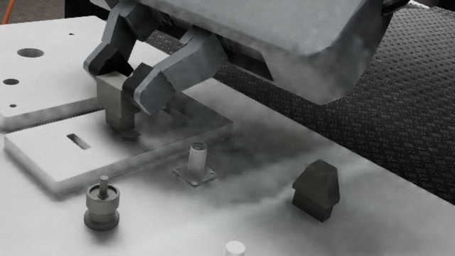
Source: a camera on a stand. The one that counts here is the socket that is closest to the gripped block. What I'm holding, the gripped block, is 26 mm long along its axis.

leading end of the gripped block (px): (119, 124)
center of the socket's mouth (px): (123, 129)
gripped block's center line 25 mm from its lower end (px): (118, 81)
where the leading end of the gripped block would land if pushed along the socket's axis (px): (118, 128)
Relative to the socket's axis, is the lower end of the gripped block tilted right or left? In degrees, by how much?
right, 4 degrees
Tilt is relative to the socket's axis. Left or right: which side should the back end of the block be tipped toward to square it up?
Right
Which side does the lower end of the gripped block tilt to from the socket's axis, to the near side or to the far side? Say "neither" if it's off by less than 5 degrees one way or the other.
neither
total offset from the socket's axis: 2.7 mm
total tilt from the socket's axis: 5 degrees
